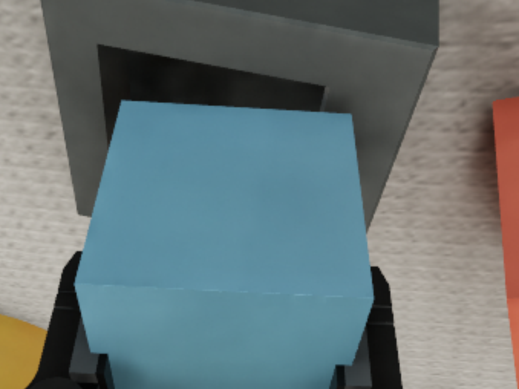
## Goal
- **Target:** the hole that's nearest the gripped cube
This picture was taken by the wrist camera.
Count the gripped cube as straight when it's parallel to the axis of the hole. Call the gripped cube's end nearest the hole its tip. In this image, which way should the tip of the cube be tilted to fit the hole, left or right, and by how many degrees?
Right, 7 degrees
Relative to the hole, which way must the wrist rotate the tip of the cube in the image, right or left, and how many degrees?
Right, 7 degrees
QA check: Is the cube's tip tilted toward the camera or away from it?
The tip is tilted 5° away from the camera.
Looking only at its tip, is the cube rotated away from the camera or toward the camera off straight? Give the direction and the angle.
Away from the camera, 5°
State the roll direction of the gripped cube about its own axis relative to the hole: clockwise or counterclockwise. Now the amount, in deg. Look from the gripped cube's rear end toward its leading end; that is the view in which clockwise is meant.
3° counterclockwise
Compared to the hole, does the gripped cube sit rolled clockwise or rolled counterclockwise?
counterclockwise
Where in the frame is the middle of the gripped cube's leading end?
[232, 189]
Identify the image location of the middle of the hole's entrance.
[207, 150]
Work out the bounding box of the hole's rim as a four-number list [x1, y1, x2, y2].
[96, 43, 329, 234]
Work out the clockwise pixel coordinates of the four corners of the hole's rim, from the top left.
[96, 43], [329, 87], [294, 234], [113, 198]
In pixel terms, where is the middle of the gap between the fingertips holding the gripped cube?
[227, 273]
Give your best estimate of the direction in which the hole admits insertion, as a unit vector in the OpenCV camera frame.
[0.17, -0.78, 0.60]
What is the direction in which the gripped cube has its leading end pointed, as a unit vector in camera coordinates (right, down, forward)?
[0.02, -0.76, 0.65]
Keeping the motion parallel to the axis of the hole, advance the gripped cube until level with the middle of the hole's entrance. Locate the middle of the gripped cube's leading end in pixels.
[241, 154]
